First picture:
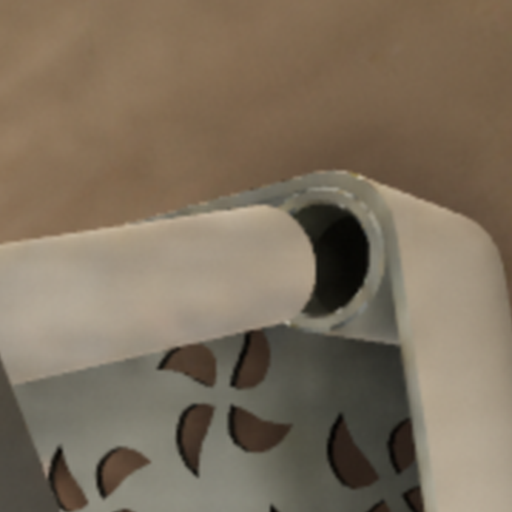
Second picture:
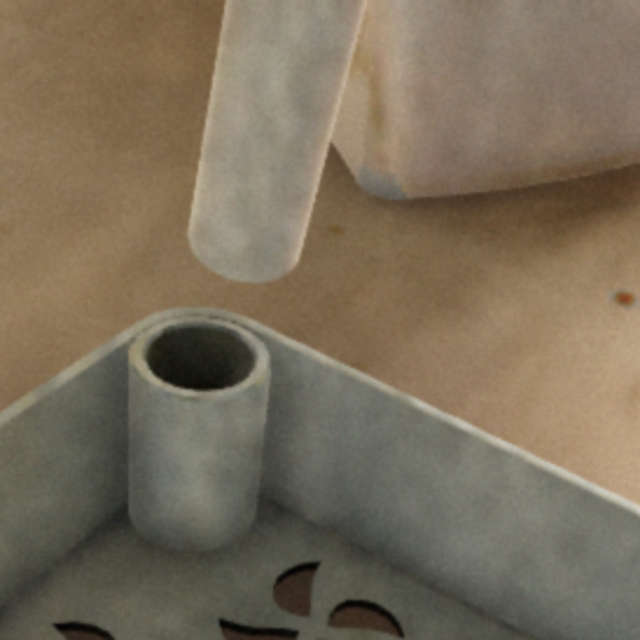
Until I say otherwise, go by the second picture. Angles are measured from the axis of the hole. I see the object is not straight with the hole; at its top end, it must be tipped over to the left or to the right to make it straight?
It must be tipped to the left.
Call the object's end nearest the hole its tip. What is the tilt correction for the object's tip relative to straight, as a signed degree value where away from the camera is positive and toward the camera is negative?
-12.4°
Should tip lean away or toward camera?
toward
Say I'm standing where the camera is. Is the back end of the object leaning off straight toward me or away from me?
Toward
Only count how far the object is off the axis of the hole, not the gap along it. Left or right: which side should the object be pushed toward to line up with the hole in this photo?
left
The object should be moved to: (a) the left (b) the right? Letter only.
a
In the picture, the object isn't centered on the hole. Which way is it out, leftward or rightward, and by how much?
Rightward, 4.1 mm
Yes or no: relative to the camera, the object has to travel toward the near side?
Yes
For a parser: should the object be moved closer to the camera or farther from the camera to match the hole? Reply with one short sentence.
It should be moved closer to the camera.
